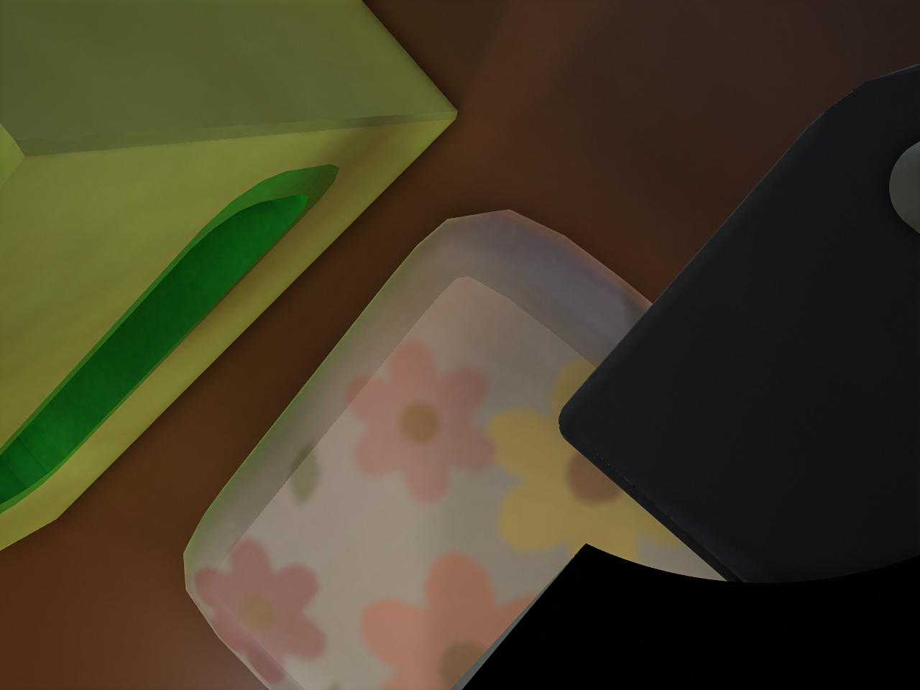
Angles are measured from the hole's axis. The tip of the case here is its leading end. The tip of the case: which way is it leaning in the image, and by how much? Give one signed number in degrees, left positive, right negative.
8°

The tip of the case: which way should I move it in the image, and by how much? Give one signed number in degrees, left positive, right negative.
-8°

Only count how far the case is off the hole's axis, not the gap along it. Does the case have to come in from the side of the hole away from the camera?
No

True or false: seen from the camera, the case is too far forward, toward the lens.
True

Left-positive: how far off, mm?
-16.5 mm

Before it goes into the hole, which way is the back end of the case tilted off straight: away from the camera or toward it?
The back end is tilted 6° toward the camera.
